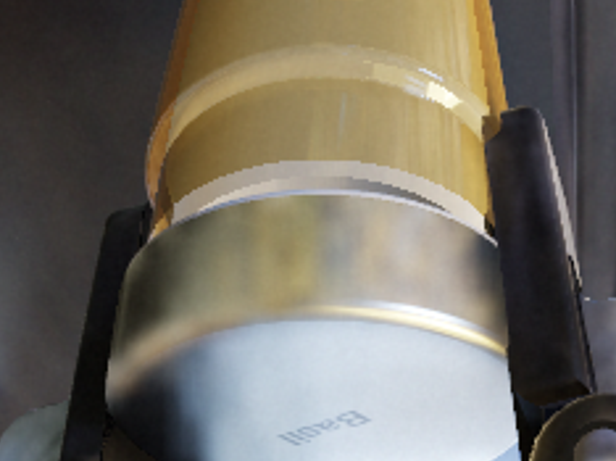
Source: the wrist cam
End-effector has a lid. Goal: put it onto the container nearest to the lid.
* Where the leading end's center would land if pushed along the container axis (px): (326, 226)
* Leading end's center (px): (323, 317)
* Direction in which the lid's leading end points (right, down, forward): [-0.05, -0.77, 0.64]
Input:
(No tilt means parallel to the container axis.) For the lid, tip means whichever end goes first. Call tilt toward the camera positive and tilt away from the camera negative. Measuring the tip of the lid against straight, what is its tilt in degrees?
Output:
+2°
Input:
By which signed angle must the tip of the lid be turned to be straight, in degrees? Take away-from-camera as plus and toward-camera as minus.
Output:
+2°
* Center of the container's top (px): (329, 206)
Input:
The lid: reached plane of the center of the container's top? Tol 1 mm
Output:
No
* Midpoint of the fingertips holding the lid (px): (337, 191)
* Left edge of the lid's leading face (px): (122, 312)
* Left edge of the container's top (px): (147, 199)
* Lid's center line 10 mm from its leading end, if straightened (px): (321, 397)
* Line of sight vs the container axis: 49°
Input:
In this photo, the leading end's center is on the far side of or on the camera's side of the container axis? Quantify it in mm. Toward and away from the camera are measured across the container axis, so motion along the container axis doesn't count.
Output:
3.7 mm to the far side
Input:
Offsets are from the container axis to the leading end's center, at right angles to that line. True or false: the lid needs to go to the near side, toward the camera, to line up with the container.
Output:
True
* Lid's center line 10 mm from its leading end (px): (323, 399)
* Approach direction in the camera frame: [-0.03, -0.74, 0.67]
